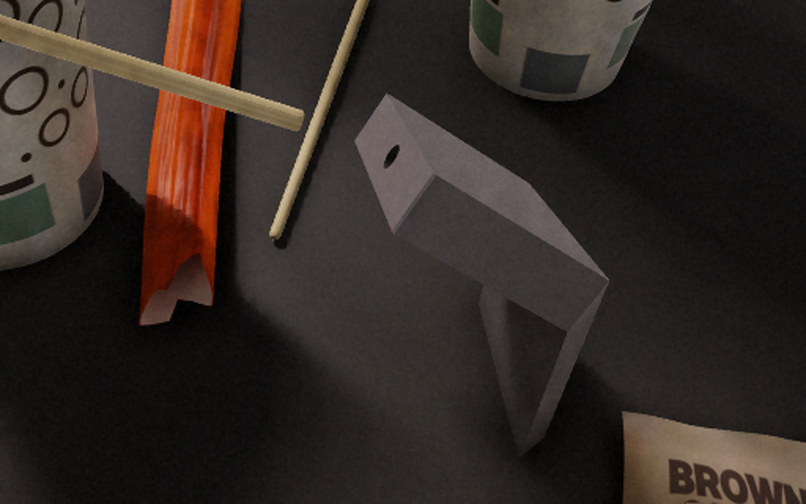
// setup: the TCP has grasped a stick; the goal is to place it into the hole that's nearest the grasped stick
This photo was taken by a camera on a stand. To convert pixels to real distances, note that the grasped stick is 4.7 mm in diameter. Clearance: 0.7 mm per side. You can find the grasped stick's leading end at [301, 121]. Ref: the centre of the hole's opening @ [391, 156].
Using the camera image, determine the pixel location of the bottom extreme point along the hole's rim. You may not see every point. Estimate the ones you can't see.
[384, 168]
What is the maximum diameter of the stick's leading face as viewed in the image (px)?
22 px
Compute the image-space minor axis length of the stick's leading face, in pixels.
3 px
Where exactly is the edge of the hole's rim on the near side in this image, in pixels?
[395, 158]
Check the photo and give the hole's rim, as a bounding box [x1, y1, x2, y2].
[383, 144, 399, 168]
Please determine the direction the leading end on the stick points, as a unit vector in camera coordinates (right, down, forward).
[0.93, 0.26, 0.27]
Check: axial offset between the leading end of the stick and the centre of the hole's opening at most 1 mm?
no
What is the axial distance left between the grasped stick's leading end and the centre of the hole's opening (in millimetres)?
21.5 mm
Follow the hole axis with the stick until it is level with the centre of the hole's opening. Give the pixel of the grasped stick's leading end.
[383, 170]
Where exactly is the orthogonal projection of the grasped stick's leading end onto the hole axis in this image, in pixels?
[310, 107]
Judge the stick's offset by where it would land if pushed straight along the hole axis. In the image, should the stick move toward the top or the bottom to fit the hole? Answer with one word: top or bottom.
top
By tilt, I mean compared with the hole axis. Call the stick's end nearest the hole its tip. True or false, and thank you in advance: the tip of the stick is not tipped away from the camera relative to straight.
True
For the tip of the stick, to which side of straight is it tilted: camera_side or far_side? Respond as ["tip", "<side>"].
["tip", "camera_side"]
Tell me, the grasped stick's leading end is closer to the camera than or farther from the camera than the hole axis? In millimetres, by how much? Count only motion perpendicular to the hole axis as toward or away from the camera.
farther, 0.2 mm
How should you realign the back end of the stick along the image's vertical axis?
Tilt it up
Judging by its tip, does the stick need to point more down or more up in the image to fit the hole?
down
